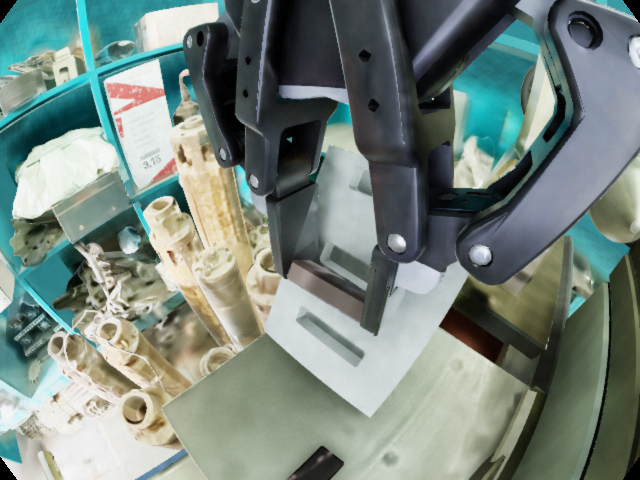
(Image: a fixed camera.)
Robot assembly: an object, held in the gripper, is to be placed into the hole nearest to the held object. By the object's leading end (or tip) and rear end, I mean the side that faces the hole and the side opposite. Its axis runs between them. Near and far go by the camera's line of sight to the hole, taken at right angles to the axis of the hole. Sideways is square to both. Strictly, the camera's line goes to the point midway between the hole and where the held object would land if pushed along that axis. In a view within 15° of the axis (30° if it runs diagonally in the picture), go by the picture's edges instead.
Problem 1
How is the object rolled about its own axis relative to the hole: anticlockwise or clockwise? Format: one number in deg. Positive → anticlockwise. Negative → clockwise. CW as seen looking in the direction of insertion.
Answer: 4
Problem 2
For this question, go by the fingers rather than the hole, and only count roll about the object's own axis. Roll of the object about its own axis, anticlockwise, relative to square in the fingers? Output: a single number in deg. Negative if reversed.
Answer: 1
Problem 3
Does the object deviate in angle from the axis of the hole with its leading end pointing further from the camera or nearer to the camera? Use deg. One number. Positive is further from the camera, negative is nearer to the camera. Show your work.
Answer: Leading end at [340, 287]
10 mm back along its center line: [329, 289]
If it were straight, that would be at [327, 292]
The difference has a component of 2.9 px nearer to the camera
At about 2.1 px/mm, that's 2.9 / 2.1 = 1.4 mm
Its rear end leans asin(1.4 / 10) = 8° that way, so its leading end points further from the camera
=> 8
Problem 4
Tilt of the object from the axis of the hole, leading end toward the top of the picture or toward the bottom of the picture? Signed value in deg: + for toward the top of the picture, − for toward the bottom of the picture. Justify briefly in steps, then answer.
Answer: Leading end at [340, 287]
10 mm back along its center line: [329, 289]
If it were straight, that would be at [327, 292]
The difference has a component of 2.7 px toward the top of the picture
At about 2.57 px/mm, that's 2.7 / 2.57 = 1.1 mm
Its rear end leans asin(1.1 / 10) = 6° that way, so its leading end points toward the bottom of the picture
=> -6
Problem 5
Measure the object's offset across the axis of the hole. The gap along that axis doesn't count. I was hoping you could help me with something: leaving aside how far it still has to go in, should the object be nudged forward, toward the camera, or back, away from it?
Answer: forward
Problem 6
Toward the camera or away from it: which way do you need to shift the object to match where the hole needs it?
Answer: Toward
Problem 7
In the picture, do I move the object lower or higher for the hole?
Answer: Move it higher in the picture.
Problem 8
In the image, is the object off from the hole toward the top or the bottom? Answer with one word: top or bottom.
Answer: bottom
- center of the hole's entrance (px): [358, 272]
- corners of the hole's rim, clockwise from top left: [326, 240], [404, 285], [392, 308], [318, 260]
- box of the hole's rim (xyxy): [318, 240, 404, 308]
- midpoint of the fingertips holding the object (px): [336, 289]
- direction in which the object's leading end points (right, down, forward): [0.49, 0.10, 0.86]
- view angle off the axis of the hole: 28 degrees
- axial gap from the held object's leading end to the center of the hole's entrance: 5.9 mm
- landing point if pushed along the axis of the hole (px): [346, 285]
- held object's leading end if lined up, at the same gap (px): [351, 274]
